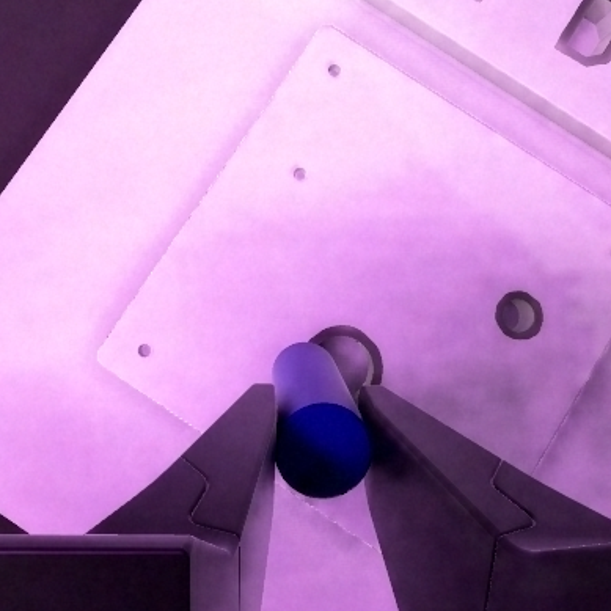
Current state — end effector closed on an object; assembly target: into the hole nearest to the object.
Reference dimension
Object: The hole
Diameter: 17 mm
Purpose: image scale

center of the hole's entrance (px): (341, 369)
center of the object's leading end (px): (304, 373)
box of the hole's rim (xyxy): [308, 335, 373, 402]
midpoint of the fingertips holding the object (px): (309, 411)
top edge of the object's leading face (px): (304, 341)
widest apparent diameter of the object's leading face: 65 px
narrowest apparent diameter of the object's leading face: 64 px
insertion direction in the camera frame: [-0.03, 0.09, 1.00]
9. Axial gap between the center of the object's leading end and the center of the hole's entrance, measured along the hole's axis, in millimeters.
Hard to tell from nearly end-on: probably 0 to 15 mm. A side view would help.
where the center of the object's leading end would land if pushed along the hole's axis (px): (302, 371)
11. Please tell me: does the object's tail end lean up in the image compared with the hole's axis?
no
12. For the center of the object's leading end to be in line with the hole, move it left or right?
right
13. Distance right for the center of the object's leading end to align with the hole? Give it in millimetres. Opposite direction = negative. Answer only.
10.1
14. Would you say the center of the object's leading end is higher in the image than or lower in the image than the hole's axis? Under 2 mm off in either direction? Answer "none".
none
